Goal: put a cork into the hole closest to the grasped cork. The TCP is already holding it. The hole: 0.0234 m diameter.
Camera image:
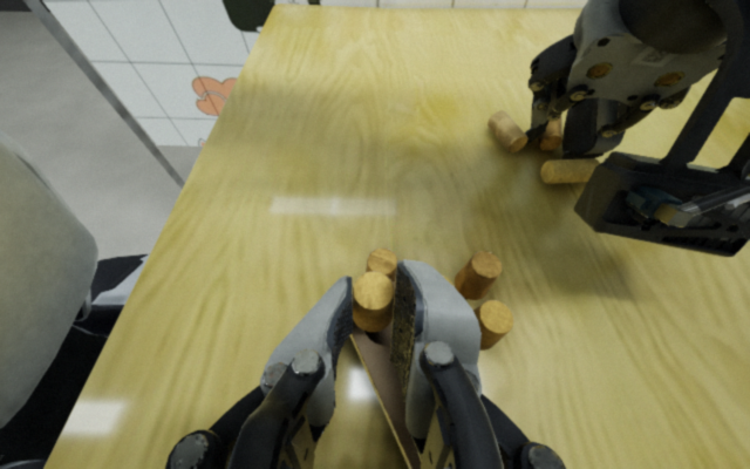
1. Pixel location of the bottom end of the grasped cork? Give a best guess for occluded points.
(372, 310)
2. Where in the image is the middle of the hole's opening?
(385, 321)
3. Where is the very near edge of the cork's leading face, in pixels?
(370, 332)
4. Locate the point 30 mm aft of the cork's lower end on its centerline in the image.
(373, 290)
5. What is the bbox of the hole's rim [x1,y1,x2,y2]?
[362, 299, 407, 345]
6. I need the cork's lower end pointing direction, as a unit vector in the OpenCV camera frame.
[-0.02, 0.53, 0.85]
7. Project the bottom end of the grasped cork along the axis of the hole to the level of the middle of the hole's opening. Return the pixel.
(372, 311)
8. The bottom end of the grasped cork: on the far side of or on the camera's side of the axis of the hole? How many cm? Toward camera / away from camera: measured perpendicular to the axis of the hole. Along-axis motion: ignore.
Far side, 0.47 cm
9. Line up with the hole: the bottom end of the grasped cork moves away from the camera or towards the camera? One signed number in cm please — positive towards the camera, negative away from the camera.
0.47
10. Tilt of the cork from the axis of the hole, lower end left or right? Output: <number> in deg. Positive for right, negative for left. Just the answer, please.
-0.6
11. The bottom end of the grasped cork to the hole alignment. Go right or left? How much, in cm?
Right, 0.69 cm
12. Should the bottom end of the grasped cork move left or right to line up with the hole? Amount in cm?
Right, 0.69 cm
